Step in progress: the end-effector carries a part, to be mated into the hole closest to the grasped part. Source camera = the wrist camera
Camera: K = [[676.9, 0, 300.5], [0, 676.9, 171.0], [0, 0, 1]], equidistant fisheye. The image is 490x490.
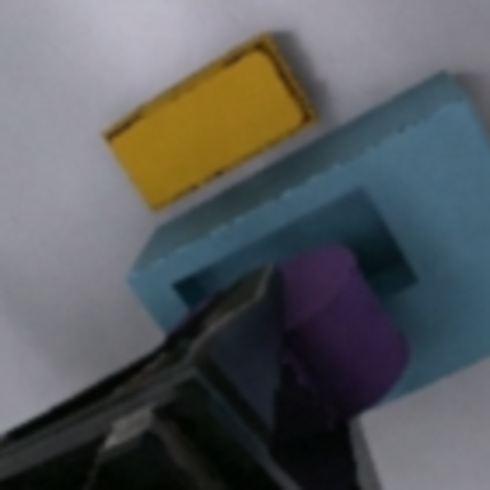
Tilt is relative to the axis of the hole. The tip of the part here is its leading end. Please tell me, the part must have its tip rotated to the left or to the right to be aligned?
To the left.

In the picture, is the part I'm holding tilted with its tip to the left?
No

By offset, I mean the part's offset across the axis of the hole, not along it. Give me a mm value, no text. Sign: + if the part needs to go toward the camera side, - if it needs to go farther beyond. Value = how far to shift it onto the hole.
6.2

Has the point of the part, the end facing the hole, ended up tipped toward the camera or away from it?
Toward the camera

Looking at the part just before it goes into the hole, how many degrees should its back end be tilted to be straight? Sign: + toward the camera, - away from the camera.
+6.2°
